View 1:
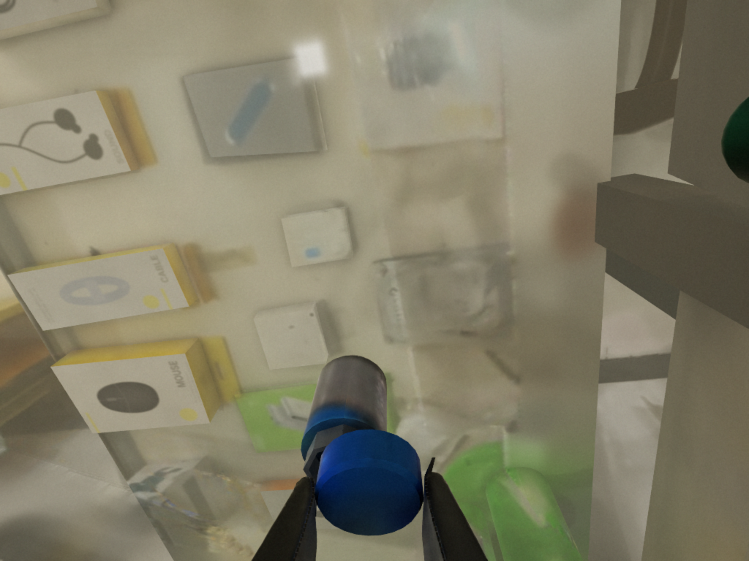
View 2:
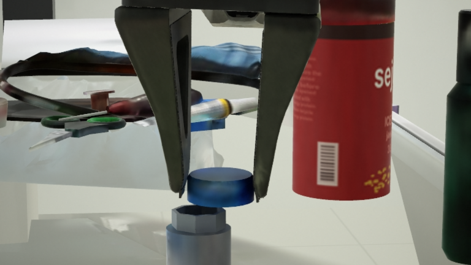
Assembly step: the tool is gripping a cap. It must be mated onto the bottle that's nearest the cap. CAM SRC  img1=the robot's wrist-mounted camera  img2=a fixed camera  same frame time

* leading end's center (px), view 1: [370, 467]
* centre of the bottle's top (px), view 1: [341, 471]
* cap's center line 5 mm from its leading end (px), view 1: [369, 484]
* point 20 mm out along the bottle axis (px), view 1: [331, 548]
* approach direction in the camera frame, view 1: [0.03, -0.39, 0.92]
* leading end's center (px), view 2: [220, 198]
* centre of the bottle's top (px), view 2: [198, 209]
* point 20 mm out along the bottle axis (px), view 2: [198, 158]
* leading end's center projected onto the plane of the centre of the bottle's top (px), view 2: [220, 206]
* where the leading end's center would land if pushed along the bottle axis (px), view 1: [370, 457]

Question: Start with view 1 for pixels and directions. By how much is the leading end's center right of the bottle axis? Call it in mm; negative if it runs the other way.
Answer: 7.5

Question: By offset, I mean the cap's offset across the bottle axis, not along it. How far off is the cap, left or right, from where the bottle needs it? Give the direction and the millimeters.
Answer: 7.5 mm right

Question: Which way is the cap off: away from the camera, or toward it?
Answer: toward

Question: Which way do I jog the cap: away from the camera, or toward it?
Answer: away
